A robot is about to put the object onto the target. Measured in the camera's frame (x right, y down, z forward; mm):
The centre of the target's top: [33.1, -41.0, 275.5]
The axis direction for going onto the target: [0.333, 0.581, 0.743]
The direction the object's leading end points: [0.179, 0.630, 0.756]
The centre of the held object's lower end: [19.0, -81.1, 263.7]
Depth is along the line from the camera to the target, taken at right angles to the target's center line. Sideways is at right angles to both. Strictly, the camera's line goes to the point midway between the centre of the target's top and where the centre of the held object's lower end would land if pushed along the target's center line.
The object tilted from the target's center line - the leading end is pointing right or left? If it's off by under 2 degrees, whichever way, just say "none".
Left
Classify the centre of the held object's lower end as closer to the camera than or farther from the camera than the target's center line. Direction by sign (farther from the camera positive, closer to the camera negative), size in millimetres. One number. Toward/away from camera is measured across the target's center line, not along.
+24.3
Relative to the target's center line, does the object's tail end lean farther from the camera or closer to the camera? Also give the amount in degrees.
0 degrees
